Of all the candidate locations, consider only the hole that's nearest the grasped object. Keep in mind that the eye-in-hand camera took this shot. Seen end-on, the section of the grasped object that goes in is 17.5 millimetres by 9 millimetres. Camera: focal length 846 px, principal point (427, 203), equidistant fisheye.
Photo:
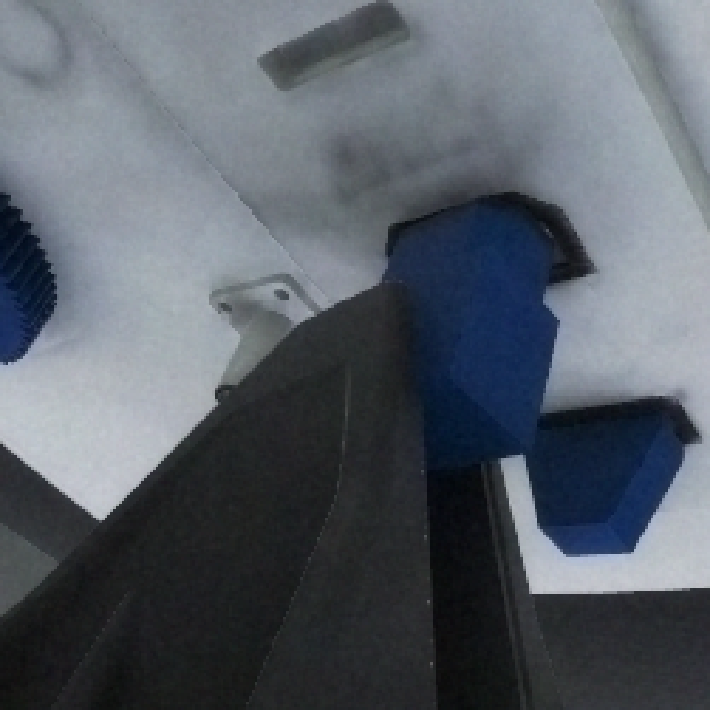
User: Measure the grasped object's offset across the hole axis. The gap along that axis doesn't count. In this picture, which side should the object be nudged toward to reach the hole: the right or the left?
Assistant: It should be nudged toward the right.

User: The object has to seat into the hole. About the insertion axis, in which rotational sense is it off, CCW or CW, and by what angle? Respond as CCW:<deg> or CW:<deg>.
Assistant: CCW:8

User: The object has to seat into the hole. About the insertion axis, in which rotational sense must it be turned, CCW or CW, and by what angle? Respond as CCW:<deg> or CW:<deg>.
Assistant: CW:8

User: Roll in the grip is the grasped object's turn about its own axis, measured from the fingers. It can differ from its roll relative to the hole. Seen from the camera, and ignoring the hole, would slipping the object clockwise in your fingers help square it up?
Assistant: Yes

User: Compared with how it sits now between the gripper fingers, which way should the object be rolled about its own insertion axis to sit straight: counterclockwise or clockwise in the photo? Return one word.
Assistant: clockwise

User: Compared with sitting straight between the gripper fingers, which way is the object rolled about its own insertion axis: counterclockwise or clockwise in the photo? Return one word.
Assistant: counterclockwise

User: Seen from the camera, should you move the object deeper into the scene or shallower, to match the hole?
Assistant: Deeper

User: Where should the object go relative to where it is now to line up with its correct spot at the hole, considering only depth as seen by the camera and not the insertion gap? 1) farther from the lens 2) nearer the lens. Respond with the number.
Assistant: 1
